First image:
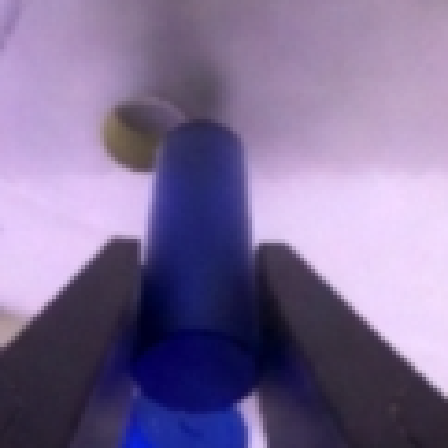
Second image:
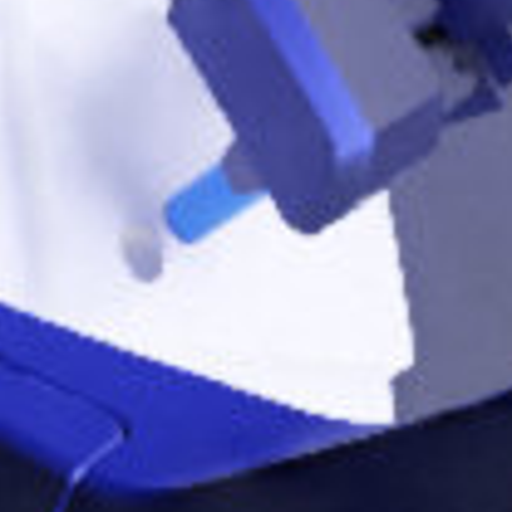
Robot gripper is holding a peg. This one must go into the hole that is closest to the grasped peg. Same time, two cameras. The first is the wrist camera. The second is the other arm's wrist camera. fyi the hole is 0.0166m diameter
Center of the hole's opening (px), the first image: [145, 136]
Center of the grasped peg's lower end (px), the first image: [201, 158]
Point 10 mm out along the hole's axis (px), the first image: [142, 165]
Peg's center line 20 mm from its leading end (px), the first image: [199, 228]
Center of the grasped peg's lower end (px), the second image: [183, 219]
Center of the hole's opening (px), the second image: [142, 254]
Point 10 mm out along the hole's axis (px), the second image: [164, 239]
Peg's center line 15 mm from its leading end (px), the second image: [217, 196]
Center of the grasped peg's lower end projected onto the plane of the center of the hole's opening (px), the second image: [160, 234]
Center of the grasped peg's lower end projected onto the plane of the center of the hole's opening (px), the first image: [201, 127]
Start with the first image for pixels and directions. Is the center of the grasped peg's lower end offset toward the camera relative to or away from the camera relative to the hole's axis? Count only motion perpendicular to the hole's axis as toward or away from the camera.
Toward
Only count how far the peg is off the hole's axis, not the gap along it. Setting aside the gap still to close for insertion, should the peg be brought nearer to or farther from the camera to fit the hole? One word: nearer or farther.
farther
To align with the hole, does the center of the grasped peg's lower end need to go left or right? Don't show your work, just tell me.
Left
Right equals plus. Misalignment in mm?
10 mm
